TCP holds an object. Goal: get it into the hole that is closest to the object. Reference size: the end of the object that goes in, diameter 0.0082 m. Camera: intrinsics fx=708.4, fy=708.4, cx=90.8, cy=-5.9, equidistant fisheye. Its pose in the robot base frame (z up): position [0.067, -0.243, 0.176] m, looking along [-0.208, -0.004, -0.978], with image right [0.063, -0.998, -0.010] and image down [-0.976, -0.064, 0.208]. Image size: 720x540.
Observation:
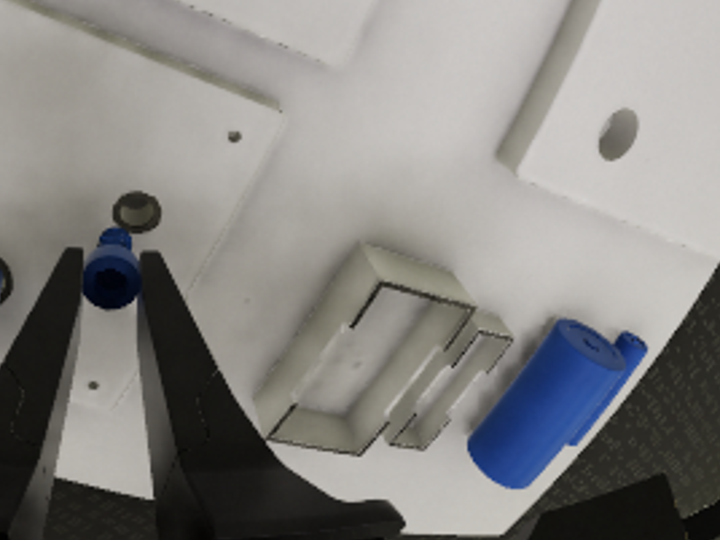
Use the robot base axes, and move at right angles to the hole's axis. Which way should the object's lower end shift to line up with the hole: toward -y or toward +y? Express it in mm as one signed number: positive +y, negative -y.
-5
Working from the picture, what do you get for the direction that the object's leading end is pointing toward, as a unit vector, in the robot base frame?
[-0.22, -0.08, -0.97]
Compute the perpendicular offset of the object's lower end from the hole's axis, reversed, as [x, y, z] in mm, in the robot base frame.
[3.5, -5.5, 0.0]
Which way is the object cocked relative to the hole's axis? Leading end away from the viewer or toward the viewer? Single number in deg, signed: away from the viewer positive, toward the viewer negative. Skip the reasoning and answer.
13
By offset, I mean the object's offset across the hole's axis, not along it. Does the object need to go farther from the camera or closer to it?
Closer to the camera, by 3 mm.
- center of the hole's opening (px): (137, 213)
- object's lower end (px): (115, 241)
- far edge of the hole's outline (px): (137, 227)
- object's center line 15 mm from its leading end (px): (112, 262)
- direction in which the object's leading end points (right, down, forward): [0.07, 0.02, 1.00]
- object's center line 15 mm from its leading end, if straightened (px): (116, 275)
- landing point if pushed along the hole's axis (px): (114, 223)
